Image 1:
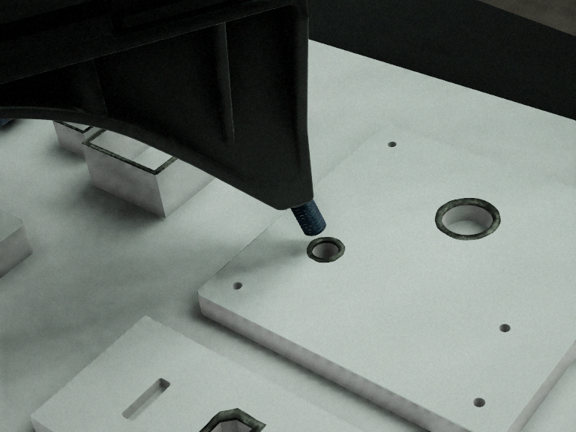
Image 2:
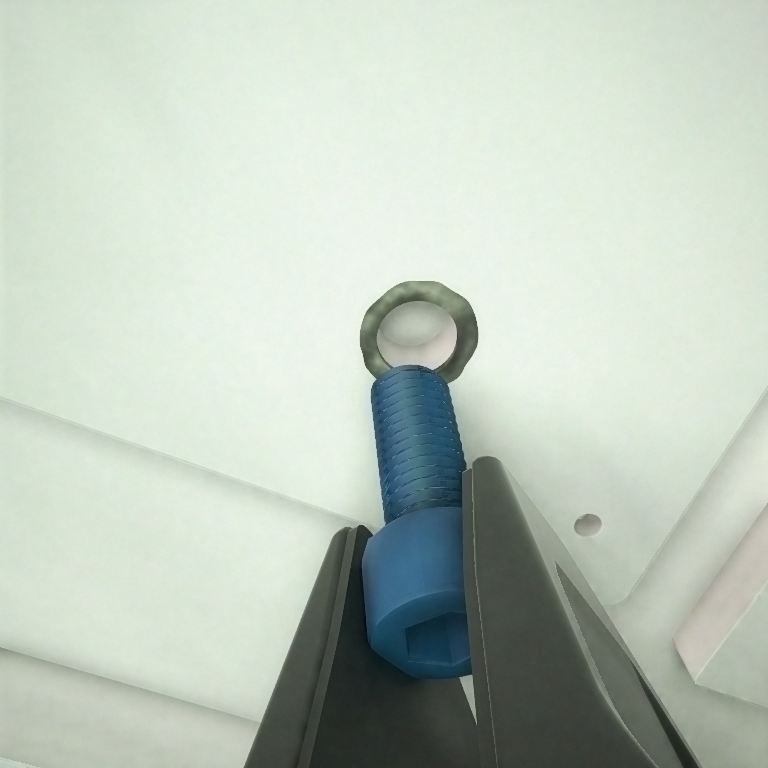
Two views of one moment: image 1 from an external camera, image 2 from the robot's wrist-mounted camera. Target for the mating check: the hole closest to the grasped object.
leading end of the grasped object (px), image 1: (315,228)
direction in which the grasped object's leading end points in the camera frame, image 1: [0.40, 0.72, 0.56]
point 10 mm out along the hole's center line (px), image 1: (322,226)
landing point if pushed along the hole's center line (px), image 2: (405,365)
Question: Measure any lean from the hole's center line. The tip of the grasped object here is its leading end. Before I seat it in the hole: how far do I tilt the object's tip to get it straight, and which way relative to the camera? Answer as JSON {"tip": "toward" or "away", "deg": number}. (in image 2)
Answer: {"tip": "away", "deg": 17.5}
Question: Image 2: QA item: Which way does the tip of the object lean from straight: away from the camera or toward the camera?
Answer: The tip leans 17.5° toward the camera.
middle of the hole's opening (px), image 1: (325,249)
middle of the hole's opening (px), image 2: (417,339)
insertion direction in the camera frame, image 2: [-0.04, -0.40, 0.91]
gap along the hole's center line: 8 mm
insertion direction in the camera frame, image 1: [0.11, 0.77, 0.63]
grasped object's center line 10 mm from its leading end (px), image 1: (303,206)
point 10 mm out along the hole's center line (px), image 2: (424,375)
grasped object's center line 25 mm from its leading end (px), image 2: (444,602)
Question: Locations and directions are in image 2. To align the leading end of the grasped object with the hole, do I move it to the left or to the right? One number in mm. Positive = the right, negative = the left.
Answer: 2
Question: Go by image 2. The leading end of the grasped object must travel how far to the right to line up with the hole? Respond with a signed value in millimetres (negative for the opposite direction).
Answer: 2
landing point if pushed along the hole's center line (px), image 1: (317,245)
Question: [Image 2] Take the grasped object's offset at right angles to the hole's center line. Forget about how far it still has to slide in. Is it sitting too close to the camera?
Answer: No
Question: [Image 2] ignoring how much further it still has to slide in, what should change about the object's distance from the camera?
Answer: make it closer
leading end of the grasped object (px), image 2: (409,393)
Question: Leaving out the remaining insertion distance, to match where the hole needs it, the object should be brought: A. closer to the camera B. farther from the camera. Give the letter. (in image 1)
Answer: A
